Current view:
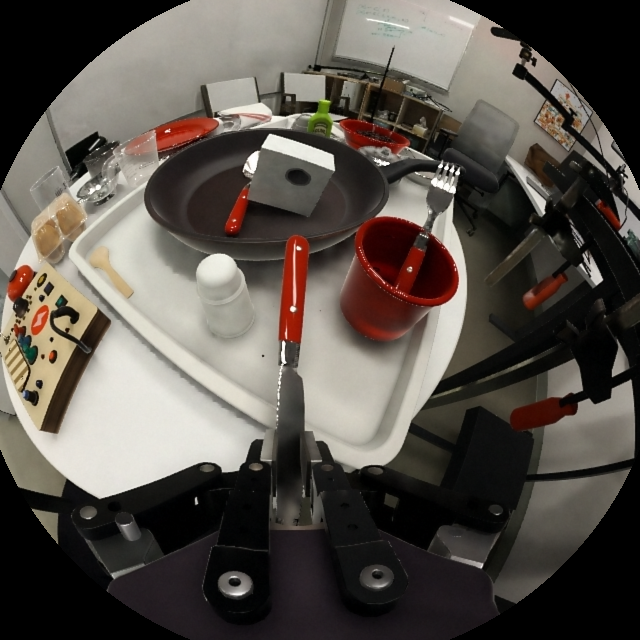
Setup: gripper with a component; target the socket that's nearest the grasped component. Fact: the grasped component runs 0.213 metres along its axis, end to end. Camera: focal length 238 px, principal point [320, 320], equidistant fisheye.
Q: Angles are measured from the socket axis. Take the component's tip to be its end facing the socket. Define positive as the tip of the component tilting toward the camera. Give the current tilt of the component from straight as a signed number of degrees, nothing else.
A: 2.0

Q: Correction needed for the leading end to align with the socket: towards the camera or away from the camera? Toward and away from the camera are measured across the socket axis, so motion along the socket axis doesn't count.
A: away

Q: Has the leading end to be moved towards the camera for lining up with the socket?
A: no

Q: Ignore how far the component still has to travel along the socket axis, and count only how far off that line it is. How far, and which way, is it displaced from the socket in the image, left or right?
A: 8.0 mm right

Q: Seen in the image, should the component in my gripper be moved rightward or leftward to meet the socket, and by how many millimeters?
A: Leftward, 8.0 mm
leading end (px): [298, 237]
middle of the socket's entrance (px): [298, 177]
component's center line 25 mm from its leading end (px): [296, 261]
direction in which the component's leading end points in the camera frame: [0.01, -0.90, 0.44]
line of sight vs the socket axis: 28.0 degrees
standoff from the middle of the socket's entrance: 104.9 mm
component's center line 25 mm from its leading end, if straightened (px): [296, 260]
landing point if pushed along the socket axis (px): [305, 176]
